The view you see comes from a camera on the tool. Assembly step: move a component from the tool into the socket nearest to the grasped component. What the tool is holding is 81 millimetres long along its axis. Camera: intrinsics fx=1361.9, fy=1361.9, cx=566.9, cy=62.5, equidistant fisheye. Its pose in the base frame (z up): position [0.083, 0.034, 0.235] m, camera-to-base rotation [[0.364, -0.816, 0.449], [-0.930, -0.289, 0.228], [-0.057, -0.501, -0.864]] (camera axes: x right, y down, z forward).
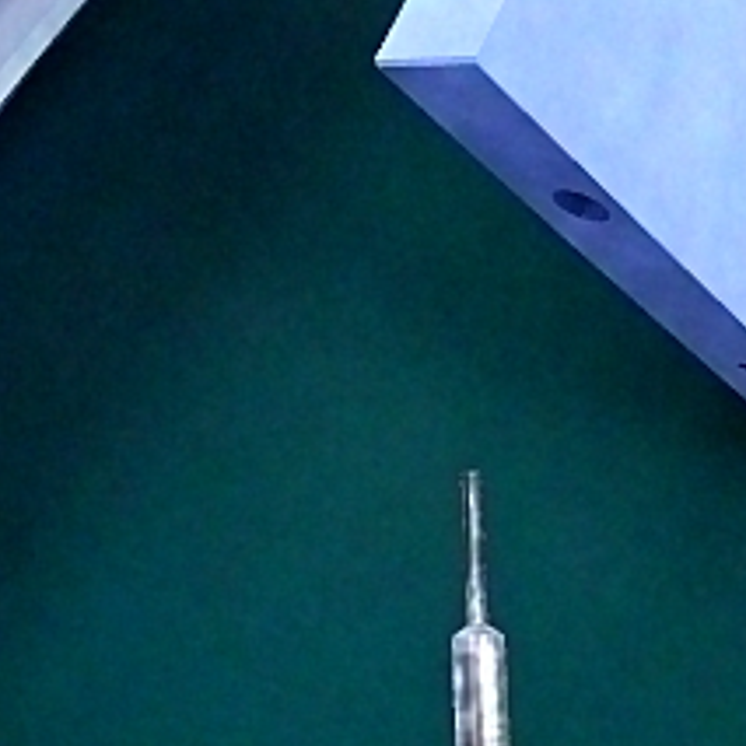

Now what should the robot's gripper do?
Tilt the component's rear end 25 deg to the left, pivoting on its leading end. Then guide it straight in.
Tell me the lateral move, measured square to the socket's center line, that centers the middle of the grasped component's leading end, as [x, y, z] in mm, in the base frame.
[0.0, 0.2, 0.2]
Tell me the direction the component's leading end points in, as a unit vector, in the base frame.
[0.91, 0.41, 0.05]
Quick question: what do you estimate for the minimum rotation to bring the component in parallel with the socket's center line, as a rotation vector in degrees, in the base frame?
[0, 3, -24]
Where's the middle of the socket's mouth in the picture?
[580, 206]
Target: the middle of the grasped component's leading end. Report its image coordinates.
[471, 469]
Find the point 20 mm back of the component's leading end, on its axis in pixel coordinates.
[478, 644]
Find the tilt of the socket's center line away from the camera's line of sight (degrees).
69 deg
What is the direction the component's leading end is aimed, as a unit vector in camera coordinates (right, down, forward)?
[-0.06, -0.89, 0.46]
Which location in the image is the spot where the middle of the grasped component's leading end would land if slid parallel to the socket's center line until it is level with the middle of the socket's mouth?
[582, 207]
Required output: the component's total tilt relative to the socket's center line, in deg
25 deg
